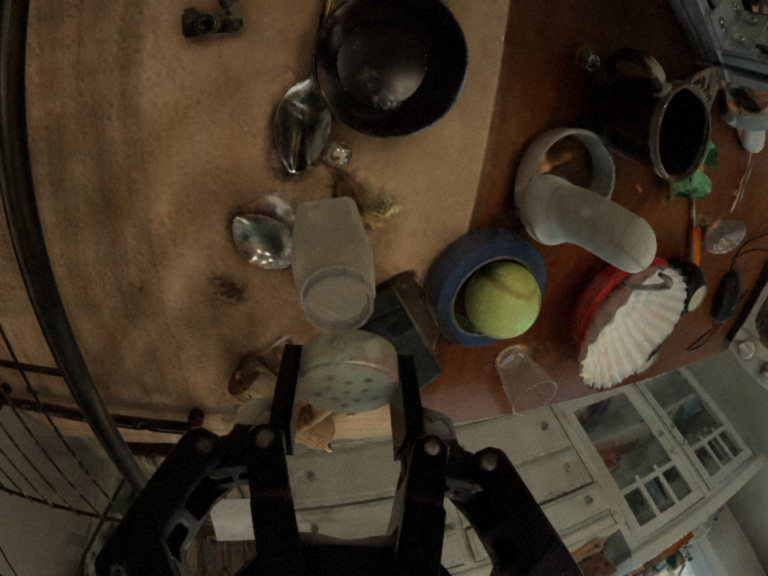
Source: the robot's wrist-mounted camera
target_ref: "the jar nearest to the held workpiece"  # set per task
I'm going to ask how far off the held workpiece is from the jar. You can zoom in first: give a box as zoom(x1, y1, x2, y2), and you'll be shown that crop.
zoom(250, 240, 430, 420)
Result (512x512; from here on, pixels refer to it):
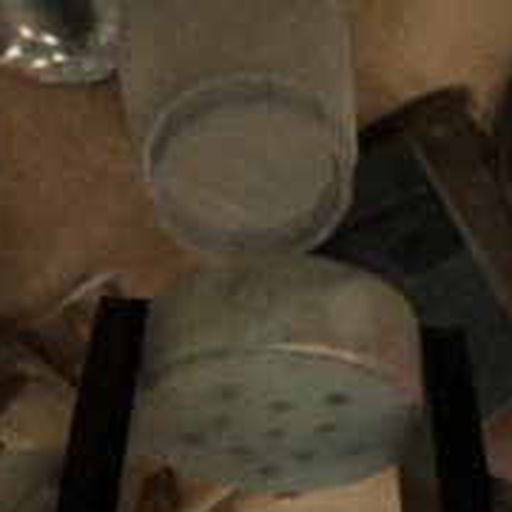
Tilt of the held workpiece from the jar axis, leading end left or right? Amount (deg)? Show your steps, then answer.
Leading end at x=277, y=337
10 mm back along its center line: x=276, y=395
If it were straight, that would be at x=285, y=387
The difference has a component of 10.6 px left
At about 7.25 px/mm, that's 10.6 / 7.25 = 1.5 mm
Its tail end leans asin(1.5 / 10) = 9° that way, so its leading end points right
So: 9 deg right
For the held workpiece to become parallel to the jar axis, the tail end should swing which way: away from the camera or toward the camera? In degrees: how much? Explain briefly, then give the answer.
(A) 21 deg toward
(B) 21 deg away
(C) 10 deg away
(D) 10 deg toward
If it were straight, the held workpiece would be seen about 44° from end-on
It's seen about 54° from end-on
Its tail end leans 54 - 44 = 10° away from the camera, so its leading end points toward the camera
So: D
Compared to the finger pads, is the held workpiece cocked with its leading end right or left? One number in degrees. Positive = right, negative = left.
-1
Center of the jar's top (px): x=253, y=191
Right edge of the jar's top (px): x=354, y=175
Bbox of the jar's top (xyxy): [151, 103, 353, 269]
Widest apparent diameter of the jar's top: 202 px
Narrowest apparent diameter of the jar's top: 164 px
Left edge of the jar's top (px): x=152, y=206
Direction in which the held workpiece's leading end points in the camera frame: [-0.05, -0.68, 0.73]
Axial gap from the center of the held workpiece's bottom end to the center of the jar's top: 36.5 mm
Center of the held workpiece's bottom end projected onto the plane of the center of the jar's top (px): x=253, y=190
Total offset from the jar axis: 0.2 mm
